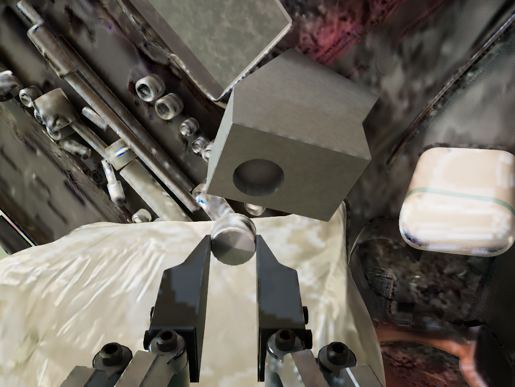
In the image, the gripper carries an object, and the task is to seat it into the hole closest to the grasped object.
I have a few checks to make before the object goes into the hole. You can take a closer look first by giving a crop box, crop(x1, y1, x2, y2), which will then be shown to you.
crop(140, 110, 330, 300)
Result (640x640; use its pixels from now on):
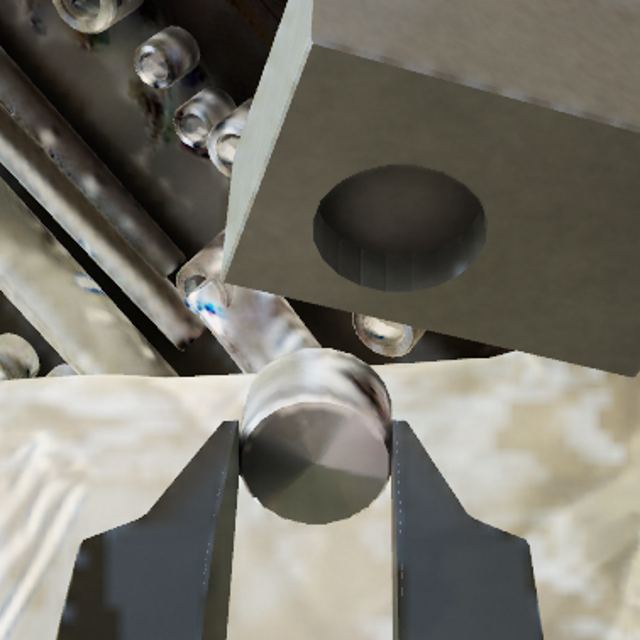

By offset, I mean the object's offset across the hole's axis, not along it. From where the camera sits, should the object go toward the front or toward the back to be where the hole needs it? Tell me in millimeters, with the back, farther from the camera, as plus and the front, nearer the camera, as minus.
-7.5 mm

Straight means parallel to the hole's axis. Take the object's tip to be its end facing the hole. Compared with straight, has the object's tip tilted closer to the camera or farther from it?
Farther from the camera.

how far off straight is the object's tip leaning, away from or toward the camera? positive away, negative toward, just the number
+18°

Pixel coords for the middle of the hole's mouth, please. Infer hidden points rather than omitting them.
(400, 230)

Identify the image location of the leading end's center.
(318, 409)

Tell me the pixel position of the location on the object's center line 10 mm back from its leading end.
(316, 454)

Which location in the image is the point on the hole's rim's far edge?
(397, 292)

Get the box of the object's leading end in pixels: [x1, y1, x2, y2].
[244, 345, 391, 470]

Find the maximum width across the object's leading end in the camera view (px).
147 px

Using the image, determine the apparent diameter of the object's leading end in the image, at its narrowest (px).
124 px

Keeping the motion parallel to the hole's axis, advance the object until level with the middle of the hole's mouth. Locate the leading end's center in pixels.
(323, 270)

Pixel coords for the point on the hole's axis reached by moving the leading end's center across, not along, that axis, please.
(401, 369)

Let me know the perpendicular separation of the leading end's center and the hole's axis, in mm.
12.5 mm
